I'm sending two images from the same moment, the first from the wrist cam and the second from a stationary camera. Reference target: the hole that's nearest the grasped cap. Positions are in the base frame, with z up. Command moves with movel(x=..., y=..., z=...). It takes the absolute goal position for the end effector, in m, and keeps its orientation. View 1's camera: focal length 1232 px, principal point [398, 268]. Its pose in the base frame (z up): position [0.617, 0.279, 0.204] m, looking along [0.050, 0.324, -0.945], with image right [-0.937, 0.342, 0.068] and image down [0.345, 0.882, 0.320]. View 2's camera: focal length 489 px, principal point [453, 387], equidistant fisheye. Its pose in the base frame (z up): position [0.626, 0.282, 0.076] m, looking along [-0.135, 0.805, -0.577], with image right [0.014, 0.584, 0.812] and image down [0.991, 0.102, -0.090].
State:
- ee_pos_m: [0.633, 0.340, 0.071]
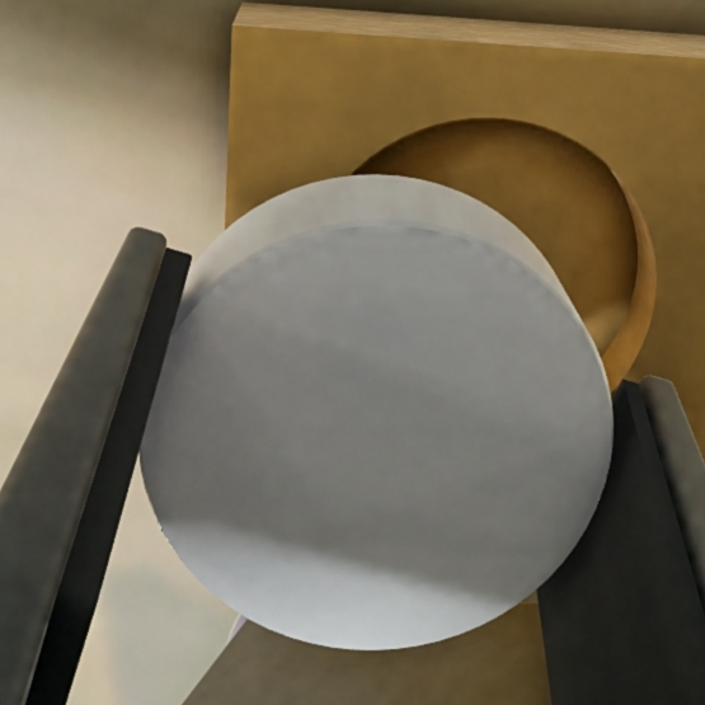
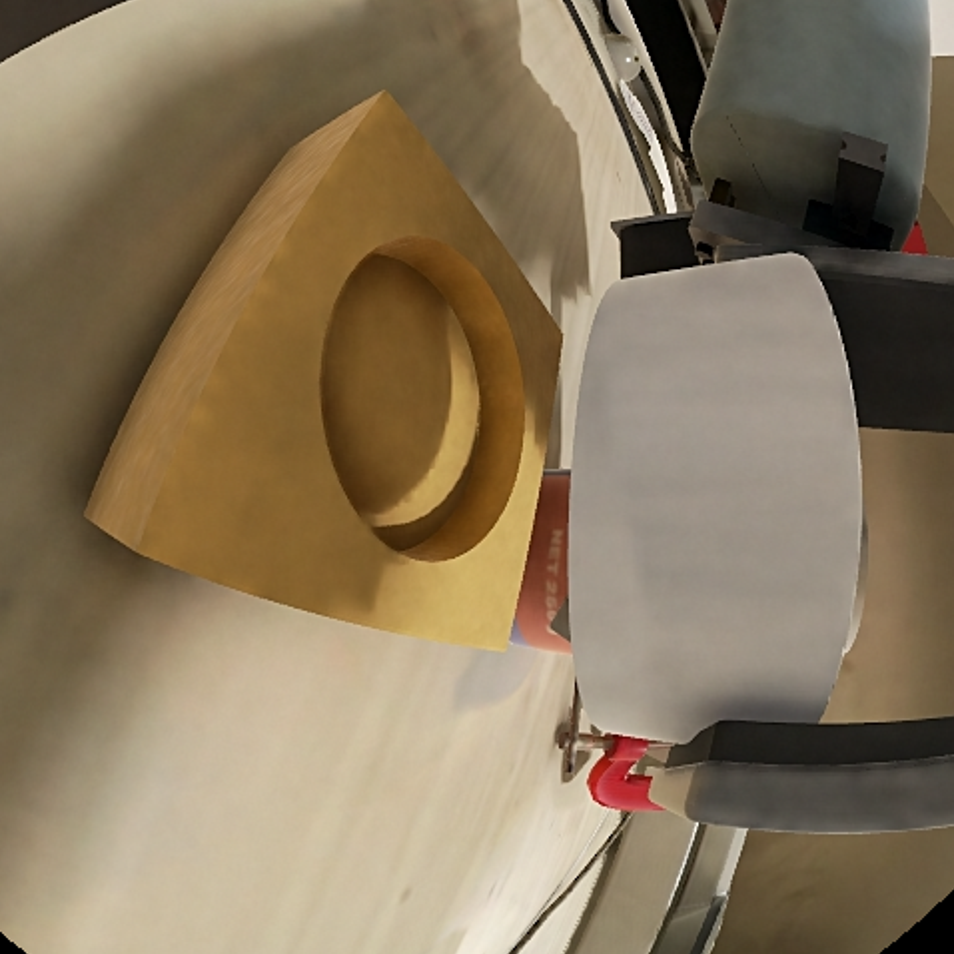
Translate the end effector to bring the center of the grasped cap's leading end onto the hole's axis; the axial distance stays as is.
movel(x=0.617, y=0.348, z=0.071)
